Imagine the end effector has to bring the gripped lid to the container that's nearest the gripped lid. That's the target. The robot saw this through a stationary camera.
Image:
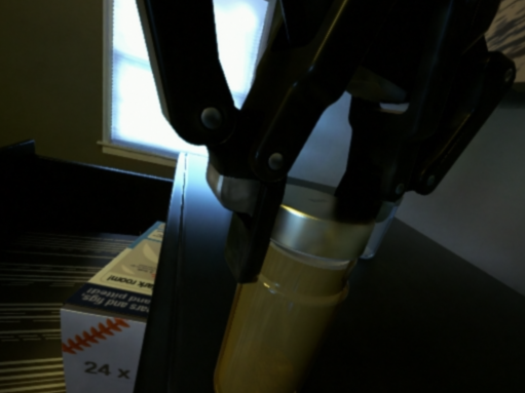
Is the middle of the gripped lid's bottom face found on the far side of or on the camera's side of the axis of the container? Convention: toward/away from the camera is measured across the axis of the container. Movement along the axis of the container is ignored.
Far side
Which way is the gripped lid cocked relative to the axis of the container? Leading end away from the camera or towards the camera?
Towards
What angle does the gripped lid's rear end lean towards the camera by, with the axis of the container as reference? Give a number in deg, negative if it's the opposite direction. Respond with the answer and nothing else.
-2
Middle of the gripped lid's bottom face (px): (308, 232)
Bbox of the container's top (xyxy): [248, 238, 349, 300]
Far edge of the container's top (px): (306, 243)
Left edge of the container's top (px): (251, 245)
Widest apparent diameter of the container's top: 107 px
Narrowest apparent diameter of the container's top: 52 px
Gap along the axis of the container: 13 mm
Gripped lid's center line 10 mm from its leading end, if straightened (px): (316, 209)
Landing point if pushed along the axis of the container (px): (298, 259)
